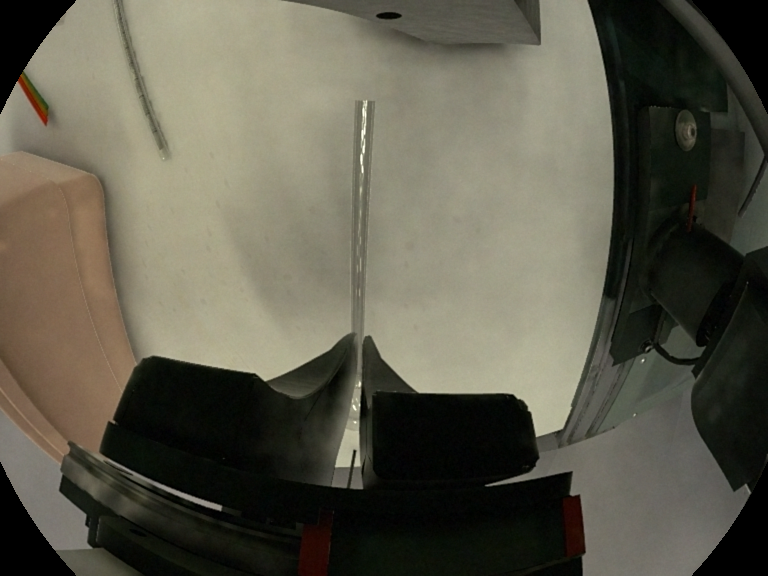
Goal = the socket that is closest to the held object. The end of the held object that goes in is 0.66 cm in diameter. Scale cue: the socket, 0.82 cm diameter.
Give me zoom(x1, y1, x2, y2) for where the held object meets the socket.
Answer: zoom(230, 0, 500, 270)
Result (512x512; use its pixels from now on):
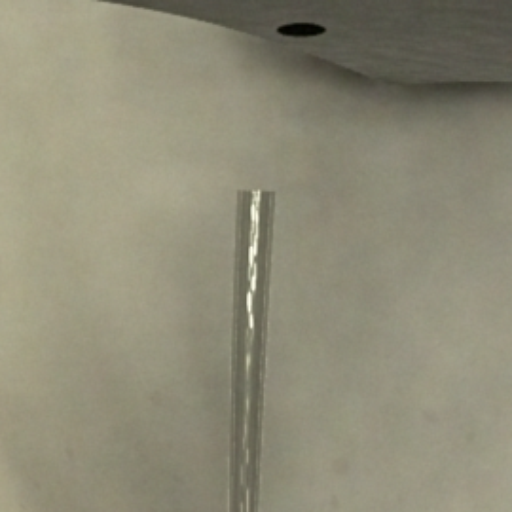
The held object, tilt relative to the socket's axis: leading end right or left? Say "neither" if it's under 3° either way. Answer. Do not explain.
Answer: right
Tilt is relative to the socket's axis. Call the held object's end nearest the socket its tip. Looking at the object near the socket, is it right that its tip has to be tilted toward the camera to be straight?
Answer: No
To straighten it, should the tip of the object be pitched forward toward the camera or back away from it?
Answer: The tip should be pitched back away from the camera.
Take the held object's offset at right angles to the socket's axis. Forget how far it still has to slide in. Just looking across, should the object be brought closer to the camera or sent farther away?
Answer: farther away
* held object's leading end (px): (256, 190)
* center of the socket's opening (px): (301, 30)
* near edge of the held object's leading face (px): (255, 190)
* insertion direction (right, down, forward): [-0.02, -0.83, -0.56]
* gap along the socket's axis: 30.2 mm
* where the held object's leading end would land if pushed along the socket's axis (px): (252, 27)
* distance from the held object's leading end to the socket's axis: 8.2 mm
